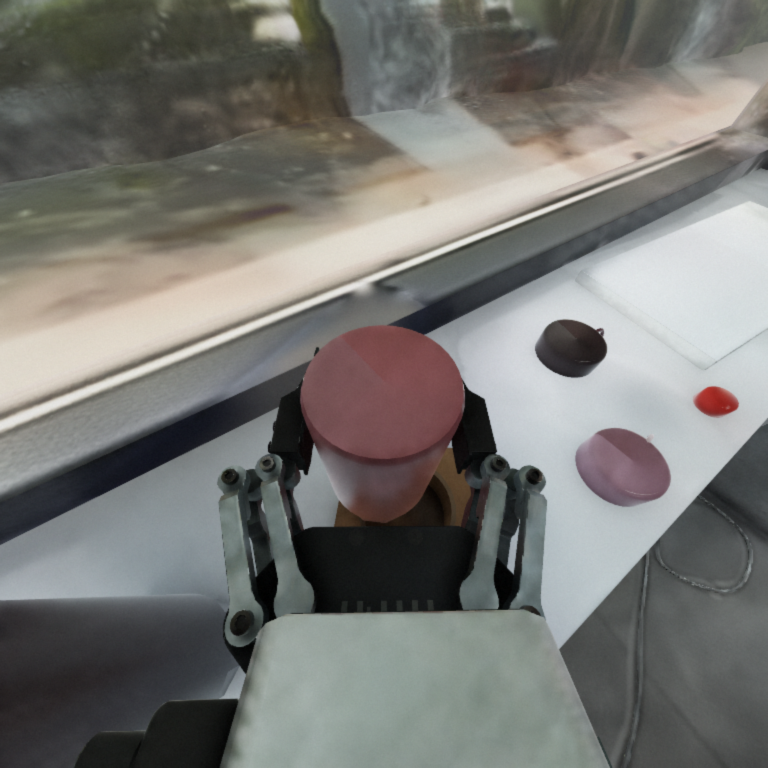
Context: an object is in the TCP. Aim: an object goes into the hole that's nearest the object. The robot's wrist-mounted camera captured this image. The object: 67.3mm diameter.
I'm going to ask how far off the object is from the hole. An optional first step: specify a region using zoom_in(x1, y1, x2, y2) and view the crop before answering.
zoom_in(260, 330, 520, 590)
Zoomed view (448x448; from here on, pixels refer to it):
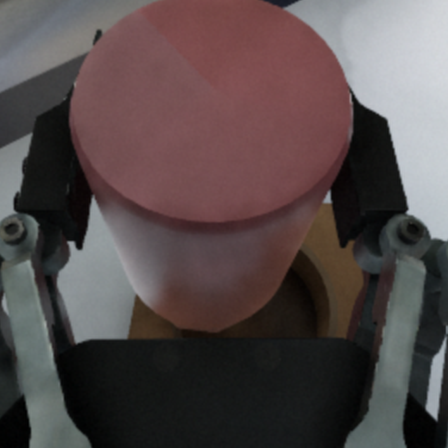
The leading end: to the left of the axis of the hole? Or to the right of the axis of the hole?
Left
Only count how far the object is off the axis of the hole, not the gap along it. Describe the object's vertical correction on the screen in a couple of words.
Move it down
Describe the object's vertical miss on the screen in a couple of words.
Too far up
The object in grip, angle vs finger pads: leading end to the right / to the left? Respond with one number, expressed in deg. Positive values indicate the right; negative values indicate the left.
0
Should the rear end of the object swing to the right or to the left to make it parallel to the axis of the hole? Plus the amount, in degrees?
Left, 1°
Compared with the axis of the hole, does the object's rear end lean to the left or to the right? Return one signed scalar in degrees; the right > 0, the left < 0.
1
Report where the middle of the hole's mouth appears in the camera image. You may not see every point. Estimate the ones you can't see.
[253, 304]
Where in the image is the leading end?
[205, 258]
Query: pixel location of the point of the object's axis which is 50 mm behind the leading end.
[207, 217]
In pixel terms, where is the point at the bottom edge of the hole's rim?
[257, 392]
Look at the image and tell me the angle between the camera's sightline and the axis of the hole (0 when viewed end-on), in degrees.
13°
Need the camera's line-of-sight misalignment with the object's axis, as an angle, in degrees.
17°
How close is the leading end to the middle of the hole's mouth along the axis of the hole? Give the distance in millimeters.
Can't tell exactly from nearly end-on: about 3 to 29 mm. A look from the side would help.
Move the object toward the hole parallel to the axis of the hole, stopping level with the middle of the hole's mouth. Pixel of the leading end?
[205, 267]
